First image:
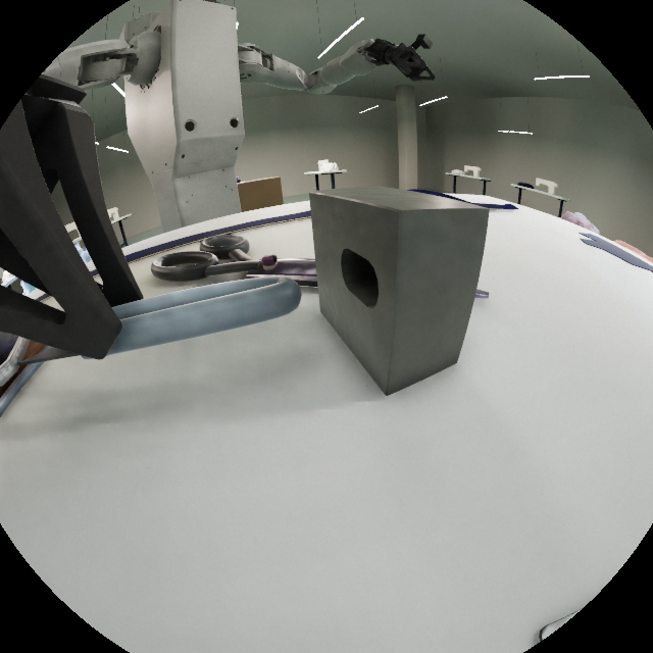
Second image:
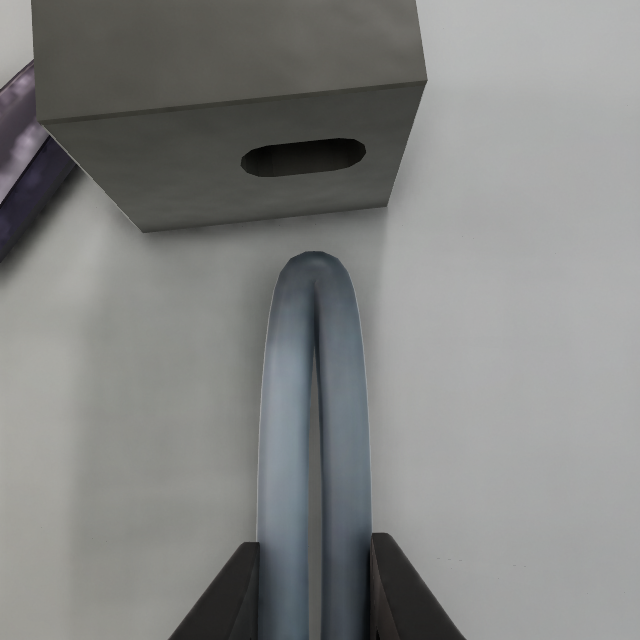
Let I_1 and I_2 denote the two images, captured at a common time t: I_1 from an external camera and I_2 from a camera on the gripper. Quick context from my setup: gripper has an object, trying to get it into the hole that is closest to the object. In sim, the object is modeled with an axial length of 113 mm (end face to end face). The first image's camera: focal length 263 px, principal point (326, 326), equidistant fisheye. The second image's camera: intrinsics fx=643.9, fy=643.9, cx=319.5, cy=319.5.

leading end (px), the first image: (300, 292)
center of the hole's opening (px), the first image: (357, 276)
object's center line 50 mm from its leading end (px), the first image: (140, 322)
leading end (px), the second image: (314, 252)
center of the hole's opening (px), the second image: (303, 158)
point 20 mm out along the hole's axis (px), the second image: (315, 258)
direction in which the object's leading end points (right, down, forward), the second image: [0.00, -0.98, 0.20]
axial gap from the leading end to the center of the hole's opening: 18.5 mm
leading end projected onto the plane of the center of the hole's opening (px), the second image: (303, 159)
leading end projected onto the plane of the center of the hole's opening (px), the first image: (357, 278)

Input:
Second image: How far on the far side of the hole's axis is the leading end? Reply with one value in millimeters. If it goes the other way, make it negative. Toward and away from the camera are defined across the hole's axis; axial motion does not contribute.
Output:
0.6

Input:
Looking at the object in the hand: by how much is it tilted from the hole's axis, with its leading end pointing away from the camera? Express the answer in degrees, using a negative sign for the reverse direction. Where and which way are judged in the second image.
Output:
3

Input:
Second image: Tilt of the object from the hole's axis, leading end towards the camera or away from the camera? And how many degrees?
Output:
away, 3°

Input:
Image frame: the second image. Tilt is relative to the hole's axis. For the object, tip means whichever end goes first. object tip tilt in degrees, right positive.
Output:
6
